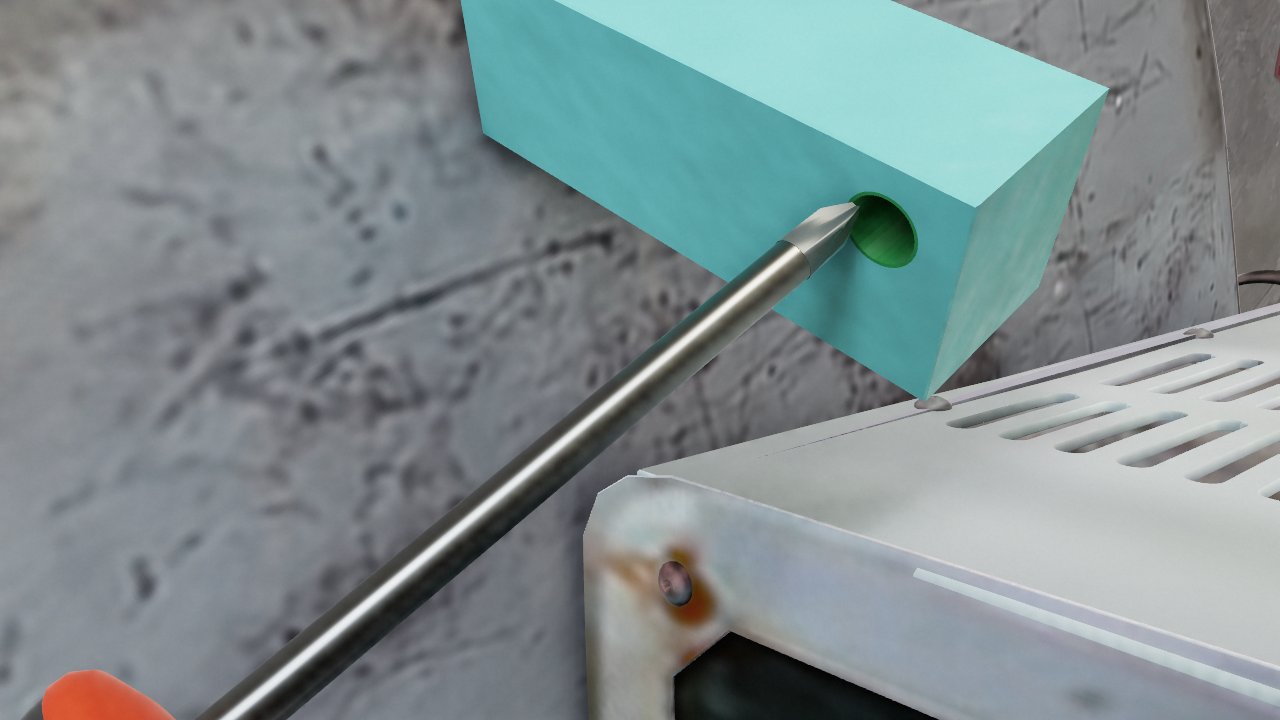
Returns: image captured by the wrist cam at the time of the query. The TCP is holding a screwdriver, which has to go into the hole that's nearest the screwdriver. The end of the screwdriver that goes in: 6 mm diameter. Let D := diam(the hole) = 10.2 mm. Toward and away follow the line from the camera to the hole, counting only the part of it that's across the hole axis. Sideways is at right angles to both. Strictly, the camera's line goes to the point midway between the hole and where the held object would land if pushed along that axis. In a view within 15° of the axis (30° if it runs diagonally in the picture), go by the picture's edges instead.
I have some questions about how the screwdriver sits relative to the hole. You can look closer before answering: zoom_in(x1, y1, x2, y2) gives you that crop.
zoom_in(740, 110, 960, 330)
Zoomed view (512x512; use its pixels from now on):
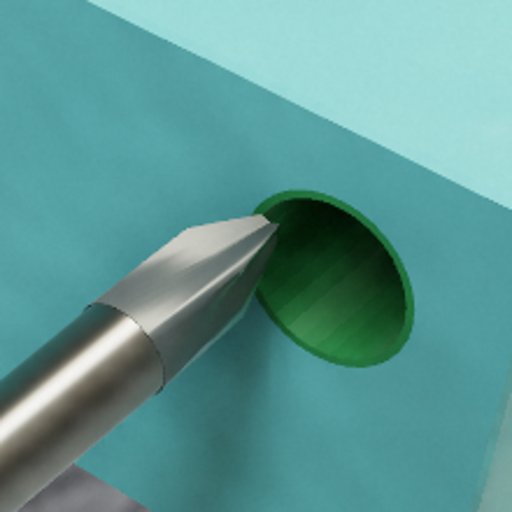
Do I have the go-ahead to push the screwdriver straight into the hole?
Not yet. Tilt the screwdriver's back end 8° towards the camera, pivoting on its leading end. Shift the screwdriver 4.2 mm down in the image. Then guide it straight in.
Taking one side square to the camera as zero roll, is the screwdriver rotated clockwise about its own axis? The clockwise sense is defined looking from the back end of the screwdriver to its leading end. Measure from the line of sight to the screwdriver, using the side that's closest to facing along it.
no
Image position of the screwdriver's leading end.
(269, 227)
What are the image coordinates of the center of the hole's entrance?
(326, 280)
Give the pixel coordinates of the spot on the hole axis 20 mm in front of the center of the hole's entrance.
(99, 473)
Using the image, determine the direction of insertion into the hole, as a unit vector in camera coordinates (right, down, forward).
[0.69, -0.55, 0.47]
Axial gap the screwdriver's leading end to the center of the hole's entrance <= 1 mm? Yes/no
yes
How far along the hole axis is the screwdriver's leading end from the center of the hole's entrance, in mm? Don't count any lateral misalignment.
0.6 mm
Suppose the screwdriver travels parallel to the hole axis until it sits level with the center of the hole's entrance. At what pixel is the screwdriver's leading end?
(276, 222)
